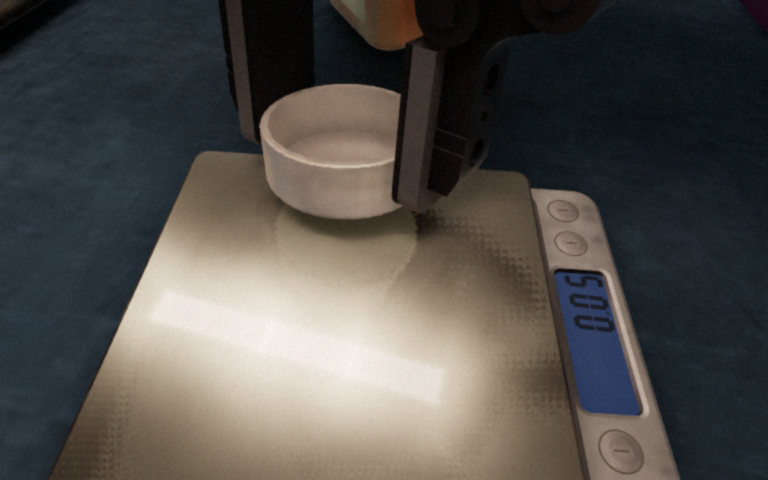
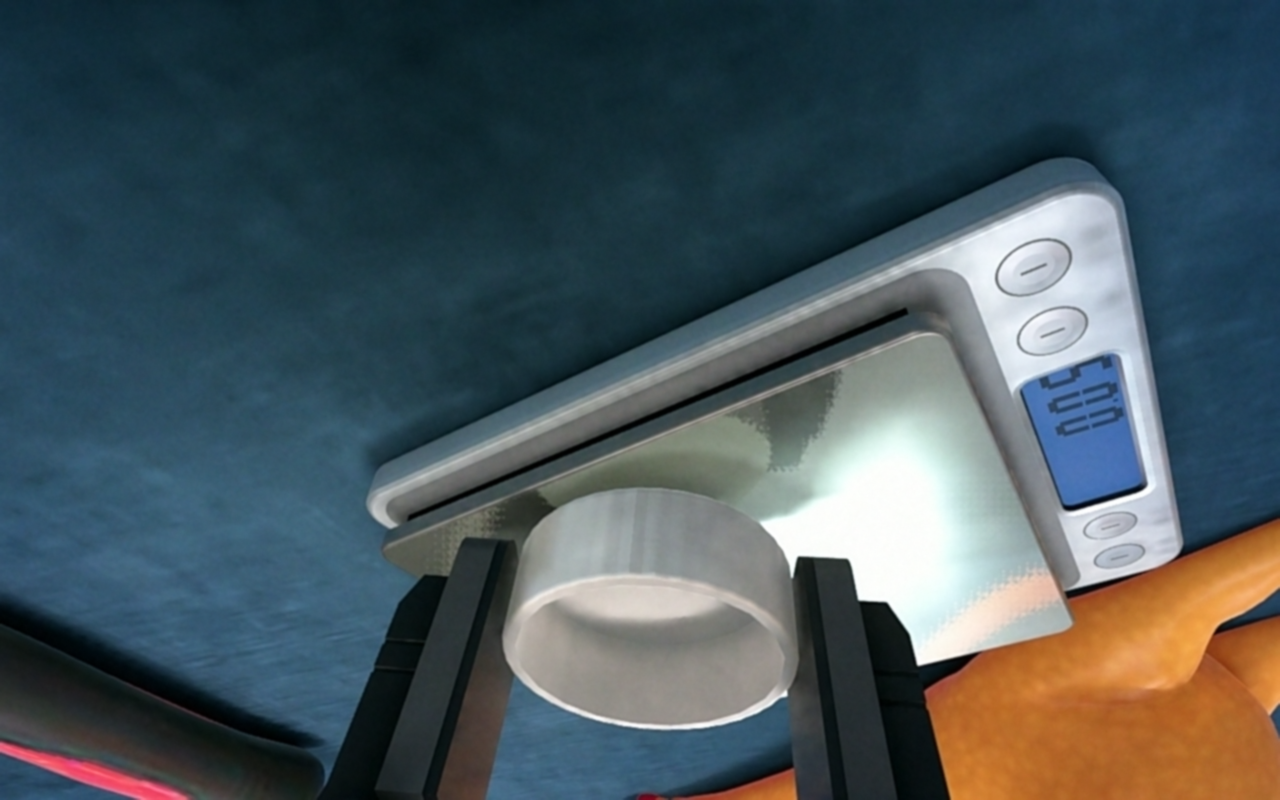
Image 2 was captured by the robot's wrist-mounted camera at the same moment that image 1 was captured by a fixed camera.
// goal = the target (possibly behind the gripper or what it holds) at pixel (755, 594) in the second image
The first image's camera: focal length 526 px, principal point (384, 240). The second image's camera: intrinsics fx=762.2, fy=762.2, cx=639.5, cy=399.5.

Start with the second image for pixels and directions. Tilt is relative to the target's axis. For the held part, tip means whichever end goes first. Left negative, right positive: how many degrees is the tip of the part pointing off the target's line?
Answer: 4°
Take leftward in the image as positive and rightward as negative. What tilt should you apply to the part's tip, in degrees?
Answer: 4°
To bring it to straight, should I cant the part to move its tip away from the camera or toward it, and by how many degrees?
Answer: Tip toward the camera, 6°
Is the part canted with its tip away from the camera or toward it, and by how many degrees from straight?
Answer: Tip away from the camera, 6°
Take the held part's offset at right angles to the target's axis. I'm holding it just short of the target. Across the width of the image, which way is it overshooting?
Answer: To the left.
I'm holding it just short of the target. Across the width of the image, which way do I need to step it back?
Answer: To the right.
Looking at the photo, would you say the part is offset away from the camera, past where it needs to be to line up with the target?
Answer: No
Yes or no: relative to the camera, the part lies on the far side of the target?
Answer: No
